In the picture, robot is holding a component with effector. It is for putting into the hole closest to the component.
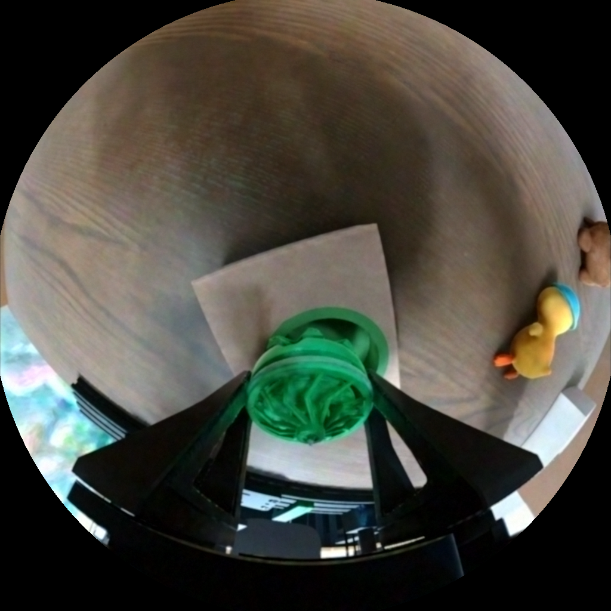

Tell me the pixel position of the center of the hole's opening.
(327, 367)
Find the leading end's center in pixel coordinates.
(308, 373)
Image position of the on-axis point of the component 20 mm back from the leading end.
(309, 405)
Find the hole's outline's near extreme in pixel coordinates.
(323, 317)
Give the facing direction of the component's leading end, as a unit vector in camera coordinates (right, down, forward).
[-0.01, -0.41, 0.91]
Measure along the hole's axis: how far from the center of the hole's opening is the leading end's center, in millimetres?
3.7 mm
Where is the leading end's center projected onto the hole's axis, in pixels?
(327, 371)
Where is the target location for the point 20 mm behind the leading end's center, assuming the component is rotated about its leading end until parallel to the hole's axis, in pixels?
(309, 402)
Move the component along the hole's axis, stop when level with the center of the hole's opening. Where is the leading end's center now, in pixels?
(308, 368)
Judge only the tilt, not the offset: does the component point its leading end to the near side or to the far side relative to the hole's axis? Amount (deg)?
5 deg to the near side
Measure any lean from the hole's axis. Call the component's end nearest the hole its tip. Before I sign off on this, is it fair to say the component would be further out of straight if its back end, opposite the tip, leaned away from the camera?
Yes
